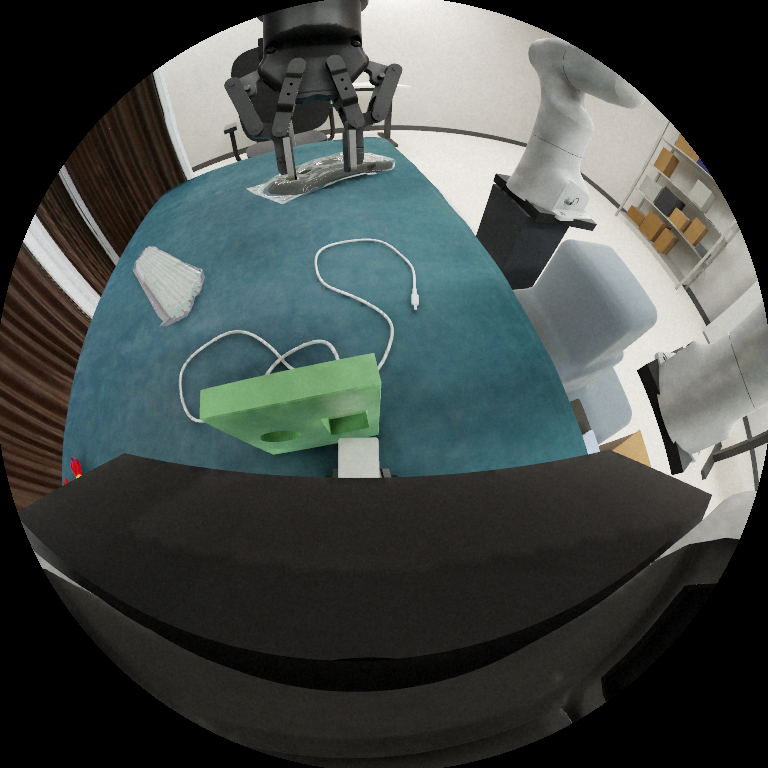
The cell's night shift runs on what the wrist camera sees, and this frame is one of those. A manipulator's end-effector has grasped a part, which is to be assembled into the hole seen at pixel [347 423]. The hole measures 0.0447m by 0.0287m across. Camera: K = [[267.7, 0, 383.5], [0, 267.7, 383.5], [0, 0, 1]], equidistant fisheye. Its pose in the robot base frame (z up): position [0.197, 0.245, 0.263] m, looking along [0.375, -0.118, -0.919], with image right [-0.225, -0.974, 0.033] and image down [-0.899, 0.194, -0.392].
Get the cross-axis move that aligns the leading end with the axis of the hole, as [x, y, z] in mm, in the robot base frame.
[0.0, 5.4, 24.5]
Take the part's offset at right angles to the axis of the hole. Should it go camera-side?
Yes.
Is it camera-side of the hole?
No.
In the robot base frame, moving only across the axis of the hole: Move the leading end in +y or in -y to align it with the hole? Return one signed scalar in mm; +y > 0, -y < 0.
5.4
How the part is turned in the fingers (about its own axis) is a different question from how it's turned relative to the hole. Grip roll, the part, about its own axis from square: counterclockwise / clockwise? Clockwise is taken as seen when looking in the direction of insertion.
Counterclockwise
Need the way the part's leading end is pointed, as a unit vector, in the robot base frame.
[0.98, -0.19, -0.03]
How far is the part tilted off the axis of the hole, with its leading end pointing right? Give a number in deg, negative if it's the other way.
11
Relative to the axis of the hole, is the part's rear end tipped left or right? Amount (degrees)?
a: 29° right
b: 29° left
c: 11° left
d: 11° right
c
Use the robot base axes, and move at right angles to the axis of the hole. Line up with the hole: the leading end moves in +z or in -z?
+z
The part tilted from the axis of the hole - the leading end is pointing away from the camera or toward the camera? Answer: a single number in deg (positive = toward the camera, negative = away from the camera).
-1
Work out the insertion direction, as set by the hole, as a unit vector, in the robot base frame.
[1.00, 0.00, 0.00]
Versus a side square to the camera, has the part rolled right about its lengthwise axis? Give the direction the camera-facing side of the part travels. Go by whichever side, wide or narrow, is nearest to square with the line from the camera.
No
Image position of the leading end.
(360, 443)
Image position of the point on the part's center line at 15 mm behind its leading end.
(360, 463)
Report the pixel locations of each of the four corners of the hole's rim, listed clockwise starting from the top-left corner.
(319, 419), (367, 409), (369, 427), (331, 435)
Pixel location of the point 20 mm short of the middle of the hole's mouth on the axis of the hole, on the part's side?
(353, 453)
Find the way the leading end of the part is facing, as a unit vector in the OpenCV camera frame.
[-0.03, -0.91, 0.42]
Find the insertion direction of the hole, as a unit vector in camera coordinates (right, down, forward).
[-0.22, -0.90, 0.38]
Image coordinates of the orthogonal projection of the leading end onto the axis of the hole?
(350, 438)
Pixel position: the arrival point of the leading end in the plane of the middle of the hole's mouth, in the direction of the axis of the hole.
(357, 430)
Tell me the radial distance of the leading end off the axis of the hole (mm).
25.0
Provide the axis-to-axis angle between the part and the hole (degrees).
11
